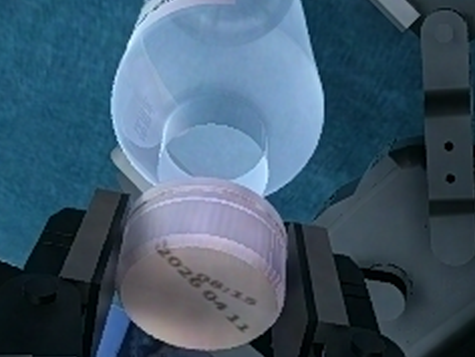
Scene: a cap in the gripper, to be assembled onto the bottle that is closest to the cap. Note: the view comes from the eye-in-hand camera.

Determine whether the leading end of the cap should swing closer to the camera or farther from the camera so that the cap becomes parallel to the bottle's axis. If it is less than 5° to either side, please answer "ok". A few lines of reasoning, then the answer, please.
Leading end at (205, 236)
10 mm back along its center line: (200, 273)
If it were straight, that would be at (202, 266)
The difference has a component of 7.7 px farther from the camera
At about 4.15 px/mm, that's 7.7 / 4.15 = 1.9 mm
Its tail end leans asin(1.9 / 10) = 11° that way, so its leading end points closer to the camera
Answer: Farther
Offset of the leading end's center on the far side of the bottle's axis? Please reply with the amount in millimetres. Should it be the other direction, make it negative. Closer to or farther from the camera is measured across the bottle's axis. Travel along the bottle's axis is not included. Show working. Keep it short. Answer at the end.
Leading end at (205, 236), bottle at (212, 173)
Gap along the axis ≈ 22.5 mm
Pushed straight on, it lands at (211, 179)
Its miss has a component of 6.4 px farther from the camera
Scale that way ≈ 3.79 px/mm
Offset = 6.4 / 3.79 = 1.7 mm
Answer: 1.7
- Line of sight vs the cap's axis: 46°
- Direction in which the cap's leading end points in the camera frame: [0.10, -0.63, 0.77]
